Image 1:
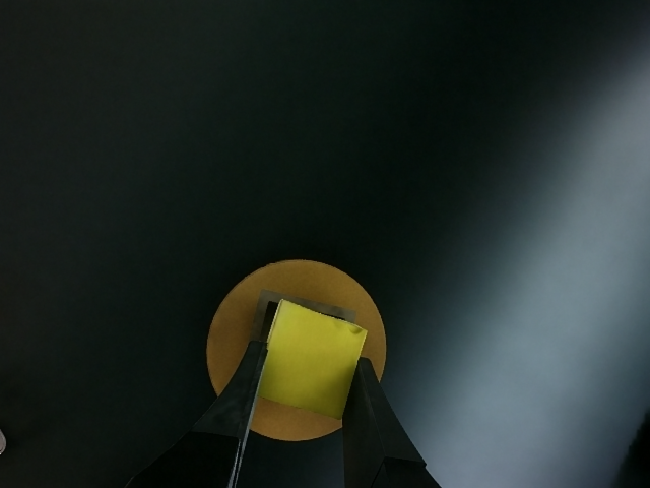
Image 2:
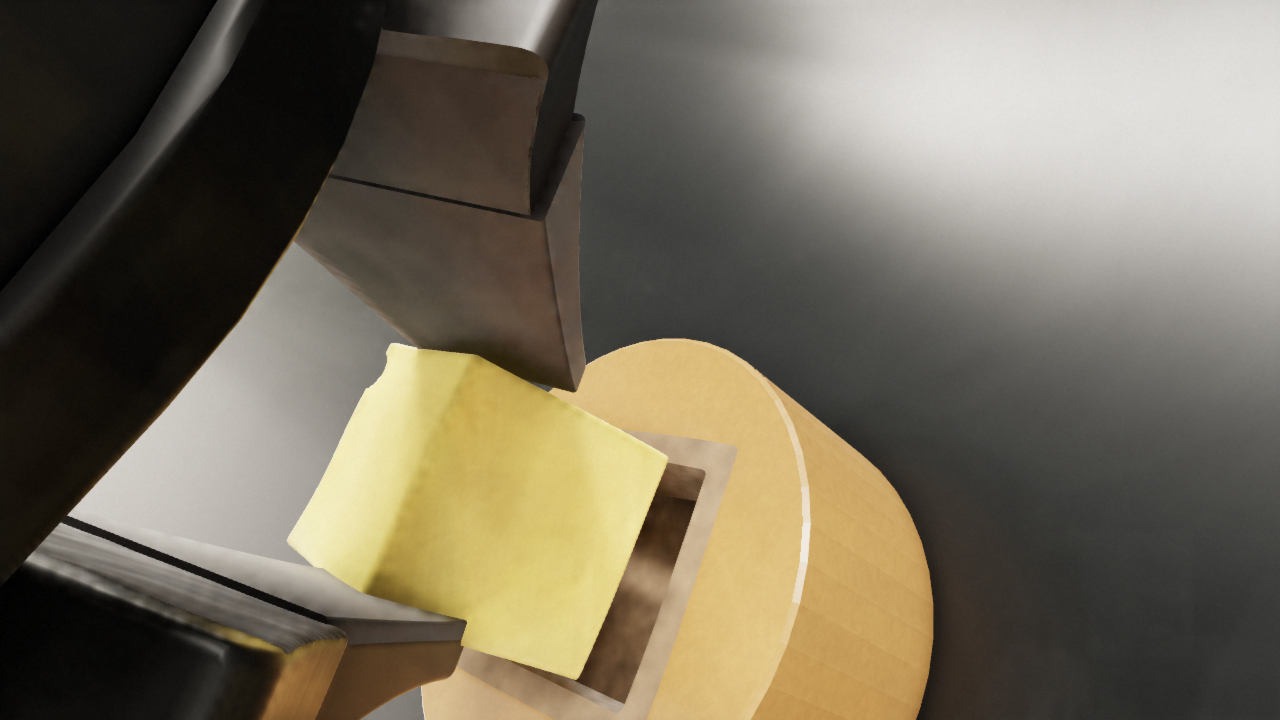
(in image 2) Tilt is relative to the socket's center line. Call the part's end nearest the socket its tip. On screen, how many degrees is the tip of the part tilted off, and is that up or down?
2°, up

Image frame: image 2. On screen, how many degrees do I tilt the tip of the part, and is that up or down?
2°, down

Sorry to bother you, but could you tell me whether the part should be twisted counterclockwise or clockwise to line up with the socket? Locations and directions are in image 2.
Counterclockwise

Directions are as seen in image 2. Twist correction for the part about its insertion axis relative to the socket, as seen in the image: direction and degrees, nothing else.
counterclockwise 5°

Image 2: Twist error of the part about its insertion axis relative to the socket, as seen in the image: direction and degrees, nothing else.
clockwise 5°

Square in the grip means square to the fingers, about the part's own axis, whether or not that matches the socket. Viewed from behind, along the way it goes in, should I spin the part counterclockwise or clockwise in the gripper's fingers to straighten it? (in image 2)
counterclockwise

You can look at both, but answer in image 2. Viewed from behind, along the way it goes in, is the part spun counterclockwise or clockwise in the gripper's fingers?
clockwise

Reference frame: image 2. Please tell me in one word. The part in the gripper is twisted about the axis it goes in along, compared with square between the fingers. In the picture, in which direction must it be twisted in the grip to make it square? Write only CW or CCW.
CCW

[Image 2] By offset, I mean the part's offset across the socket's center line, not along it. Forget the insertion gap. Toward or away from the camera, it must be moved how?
Toward the camera

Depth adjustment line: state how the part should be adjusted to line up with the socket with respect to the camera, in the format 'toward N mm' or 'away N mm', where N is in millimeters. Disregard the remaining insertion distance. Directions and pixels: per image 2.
toward 1.2 mm

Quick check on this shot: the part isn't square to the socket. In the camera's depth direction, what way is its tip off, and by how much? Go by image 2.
Toward the camera, 6°

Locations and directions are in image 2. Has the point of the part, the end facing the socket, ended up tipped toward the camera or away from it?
Toward the camera

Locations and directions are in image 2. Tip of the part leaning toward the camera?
Yes

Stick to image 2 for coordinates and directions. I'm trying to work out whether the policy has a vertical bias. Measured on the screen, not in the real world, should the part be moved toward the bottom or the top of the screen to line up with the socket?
Bottom
